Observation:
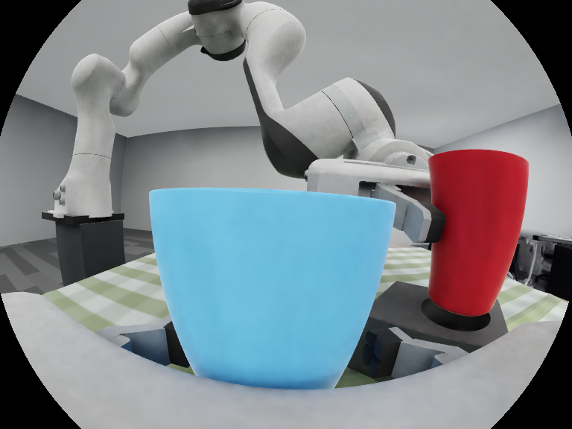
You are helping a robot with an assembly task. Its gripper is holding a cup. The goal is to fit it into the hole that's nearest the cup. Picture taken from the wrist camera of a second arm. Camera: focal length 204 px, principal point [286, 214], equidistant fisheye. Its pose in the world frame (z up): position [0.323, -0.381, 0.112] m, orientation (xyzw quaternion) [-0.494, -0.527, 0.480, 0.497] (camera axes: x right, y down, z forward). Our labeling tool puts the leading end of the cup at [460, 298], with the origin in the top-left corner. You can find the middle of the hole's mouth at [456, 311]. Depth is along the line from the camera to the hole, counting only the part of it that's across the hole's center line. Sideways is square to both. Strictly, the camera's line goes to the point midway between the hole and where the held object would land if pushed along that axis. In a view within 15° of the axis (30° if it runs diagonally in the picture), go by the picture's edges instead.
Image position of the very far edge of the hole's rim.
[460, 297]
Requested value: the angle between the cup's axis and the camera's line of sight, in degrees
68°
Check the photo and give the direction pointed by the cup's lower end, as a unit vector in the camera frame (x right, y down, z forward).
[-0.04, 0.99, 0.10]
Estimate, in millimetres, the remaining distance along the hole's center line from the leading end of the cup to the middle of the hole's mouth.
11.8 mm
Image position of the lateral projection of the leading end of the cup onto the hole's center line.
[461, 294]
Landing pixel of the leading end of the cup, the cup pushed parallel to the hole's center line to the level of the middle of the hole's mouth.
[455, 315]
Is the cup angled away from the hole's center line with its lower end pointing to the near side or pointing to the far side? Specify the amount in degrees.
far side, 2°
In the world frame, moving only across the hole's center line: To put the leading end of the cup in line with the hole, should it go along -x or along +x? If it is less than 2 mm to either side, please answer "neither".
-x
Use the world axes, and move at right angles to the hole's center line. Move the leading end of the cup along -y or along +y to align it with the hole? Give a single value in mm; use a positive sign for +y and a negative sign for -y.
6.1
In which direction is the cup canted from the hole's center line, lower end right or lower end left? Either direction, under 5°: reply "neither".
neither
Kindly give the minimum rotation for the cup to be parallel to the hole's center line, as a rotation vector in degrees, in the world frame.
[0, -3, 0]
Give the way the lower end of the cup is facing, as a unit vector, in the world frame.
[-0.05, 0.01, -1.00]
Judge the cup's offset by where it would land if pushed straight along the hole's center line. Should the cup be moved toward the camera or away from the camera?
away from the camera
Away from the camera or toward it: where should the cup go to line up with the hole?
Away from it
